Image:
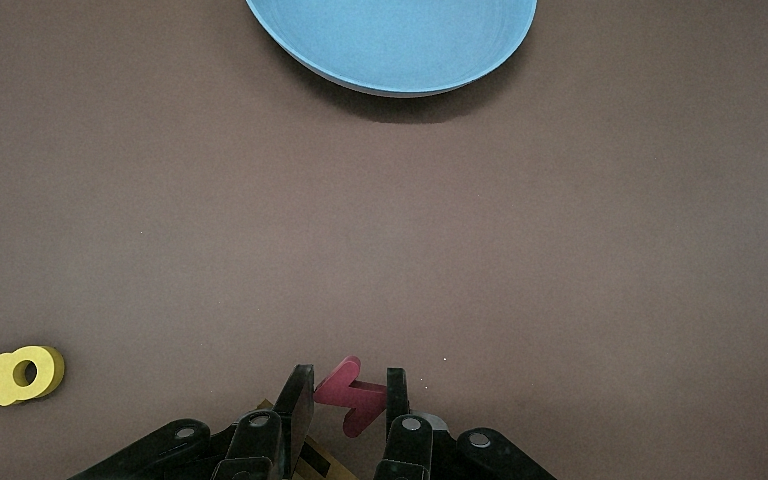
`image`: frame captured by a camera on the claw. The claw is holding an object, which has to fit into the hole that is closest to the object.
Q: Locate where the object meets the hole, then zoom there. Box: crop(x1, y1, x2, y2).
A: crop(200, 290, 390, 480)
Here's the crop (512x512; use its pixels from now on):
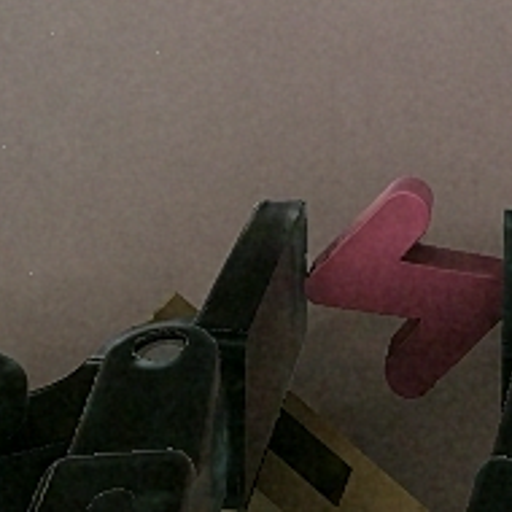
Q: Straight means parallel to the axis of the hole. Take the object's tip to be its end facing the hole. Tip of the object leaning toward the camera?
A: Yes
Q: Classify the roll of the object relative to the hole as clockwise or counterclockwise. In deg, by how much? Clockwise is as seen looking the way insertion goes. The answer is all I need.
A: Counterclockwise, 3°
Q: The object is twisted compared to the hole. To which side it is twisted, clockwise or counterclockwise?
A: Counterclockwise
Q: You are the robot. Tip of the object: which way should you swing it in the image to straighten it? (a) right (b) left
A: a
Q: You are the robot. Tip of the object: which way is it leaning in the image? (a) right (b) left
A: b
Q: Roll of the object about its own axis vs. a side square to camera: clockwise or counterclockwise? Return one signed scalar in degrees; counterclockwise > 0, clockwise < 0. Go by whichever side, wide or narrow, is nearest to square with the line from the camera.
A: 12
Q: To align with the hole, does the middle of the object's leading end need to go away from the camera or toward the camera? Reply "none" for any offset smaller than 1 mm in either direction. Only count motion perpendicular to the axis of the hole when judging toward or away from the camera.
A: Toward
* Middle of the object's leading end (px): [355, 337]
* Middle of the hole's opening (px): [277, 429]
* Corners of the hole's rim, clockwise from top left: [222, 355], [352, 468], [337, 508], [198, 387]
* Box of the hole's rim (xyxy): [198, 355, 352, 508]
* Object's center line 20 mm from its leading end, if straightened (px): [440, 235]
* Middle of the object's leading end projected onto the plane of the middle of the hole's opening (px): [298, 406]
